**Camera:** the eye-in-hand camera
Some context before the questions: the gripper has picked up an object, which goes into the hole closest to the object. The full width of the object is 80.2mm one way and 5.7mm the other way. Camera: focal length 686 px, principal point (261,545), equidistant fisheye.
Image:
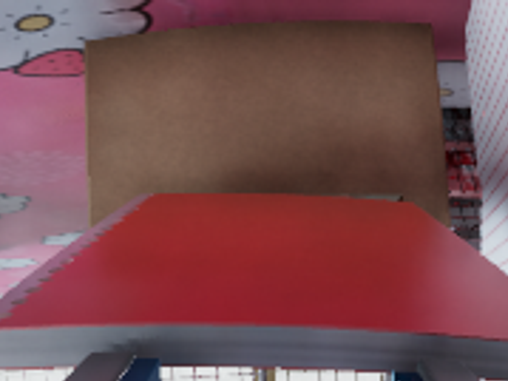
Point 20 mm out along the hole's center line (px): (270,197)

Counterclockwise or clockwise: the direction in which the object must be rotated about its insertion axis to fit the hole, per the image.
counterclockwise

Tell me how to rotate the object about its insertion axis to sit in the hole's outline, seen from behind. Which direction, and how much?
Counterclockwise, 4.5 degrees
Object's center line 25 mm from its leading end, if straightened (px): (276,183)
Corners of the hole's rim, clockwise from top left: (136,207), (402,195), (404,223), (138,236)

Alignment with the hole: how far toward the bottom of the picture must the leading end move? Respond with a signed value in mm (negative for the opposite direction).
-0.5

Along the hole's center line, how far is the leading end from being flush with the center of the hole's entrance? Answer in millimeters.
Hard to tell when looking along the axis: about 5 to 28 mm. A side view would help.

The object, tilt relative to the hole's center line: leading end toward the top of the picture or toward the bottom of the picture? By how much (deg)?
Up, 19.9 degrees

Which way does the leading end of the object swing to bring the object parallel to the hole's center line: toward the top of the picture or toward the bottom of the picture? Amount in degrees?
Down, 19.9 degrees
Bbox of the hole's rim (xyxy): [136, 195, 404, 236]
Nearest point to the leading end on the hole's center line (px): (270,201)
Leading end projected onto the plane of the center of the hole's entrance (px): (275,212)
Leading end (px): (275,203)
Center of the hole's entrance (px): (270,211)
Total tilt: 19.9 degrees
